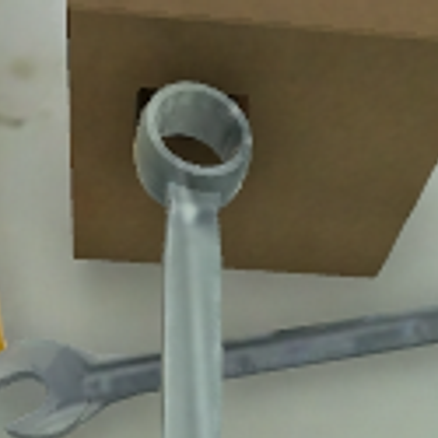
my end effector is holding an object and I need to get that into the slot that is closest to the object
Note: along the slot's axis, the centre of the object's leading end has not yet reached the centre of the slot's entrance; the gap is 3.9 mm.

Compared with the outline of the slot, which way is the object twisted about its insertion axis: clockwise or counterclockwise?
It's twisted clockwise.

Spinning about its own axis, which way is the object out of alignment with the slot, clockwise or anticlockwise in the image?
It's out clockwise.

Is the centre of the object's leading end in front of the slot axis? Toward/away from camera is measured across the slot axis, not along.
Yes

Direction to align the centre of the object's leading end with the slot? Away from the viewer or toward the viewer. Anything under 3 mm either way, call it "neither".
Away

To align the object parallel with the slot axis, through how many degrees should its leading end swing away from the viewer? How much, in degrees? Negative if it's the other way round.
-2

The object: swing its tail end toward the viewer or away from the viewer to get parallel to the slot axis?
Away

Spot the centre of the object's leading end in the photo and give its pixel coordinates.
(193, 102)

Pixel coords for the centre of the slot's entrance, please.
(191, 116)

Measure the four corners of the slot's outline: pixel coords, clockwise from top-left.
(135, 87), (253, 96), (242, 142), (132, 134)

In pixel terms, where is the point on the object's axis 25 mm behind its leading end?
(191, 238)

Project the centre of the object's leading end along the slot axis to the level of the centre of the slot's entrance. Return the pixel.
(193, 81)

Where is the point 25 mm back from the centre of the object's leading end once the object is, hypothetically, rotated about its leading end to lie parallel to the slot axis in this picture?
(191, 243)
